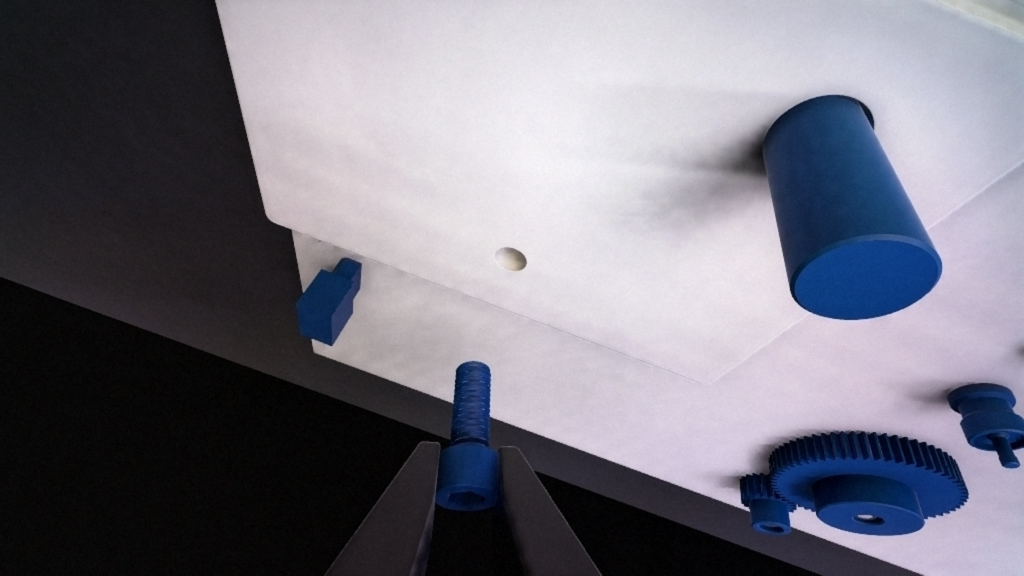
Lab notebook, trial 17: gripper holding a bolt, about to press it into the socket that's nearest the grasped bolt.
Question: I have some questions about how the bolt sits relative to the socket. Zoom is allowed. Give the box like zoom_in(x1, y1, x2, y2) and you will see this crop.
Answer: zoom_in(310, 120, 640, 450)
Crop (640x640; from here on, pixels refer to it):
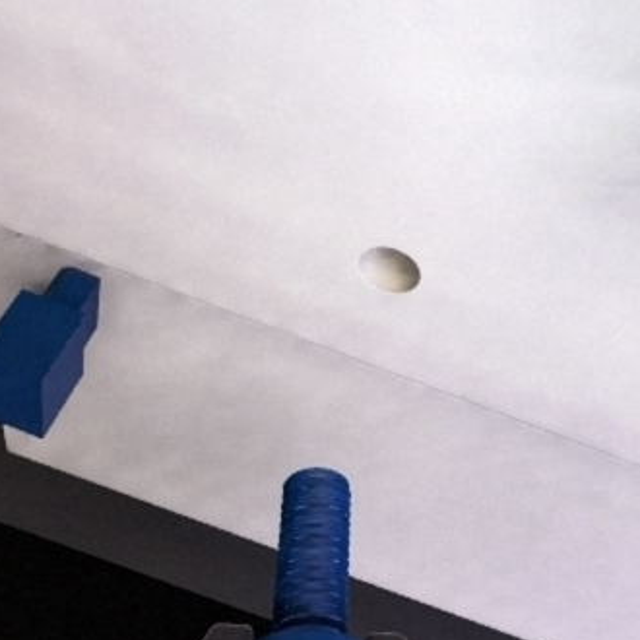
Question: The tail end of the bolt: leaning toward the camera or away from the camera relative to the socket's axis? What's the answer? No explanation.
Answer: Toward
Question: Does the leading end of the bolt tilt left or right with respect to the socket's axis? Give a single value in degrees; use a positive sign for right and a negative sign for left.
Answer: -14
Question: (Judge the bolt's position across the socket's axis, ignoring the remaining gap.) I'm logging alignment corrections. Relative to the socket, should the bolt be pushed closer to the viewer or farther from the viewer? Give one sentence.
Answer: It should be pushed closer to the viewer.
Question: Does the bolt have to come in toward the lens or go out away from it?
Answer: in
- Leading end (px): (317, 487)
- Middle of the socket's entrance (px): (388, 271)
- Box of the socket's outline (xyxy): [358, 248, 419, 293]
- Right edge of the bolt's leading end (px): (350, 492)
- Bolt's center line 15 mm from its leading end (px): (310, 605)
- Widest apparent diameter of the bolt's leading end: 68 px
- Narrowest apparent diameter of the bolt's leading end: 39 px
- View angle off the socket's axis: 47°
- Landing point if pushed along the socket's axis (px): (391, 280)
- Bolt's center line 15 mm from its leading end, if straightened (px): (275, 605)
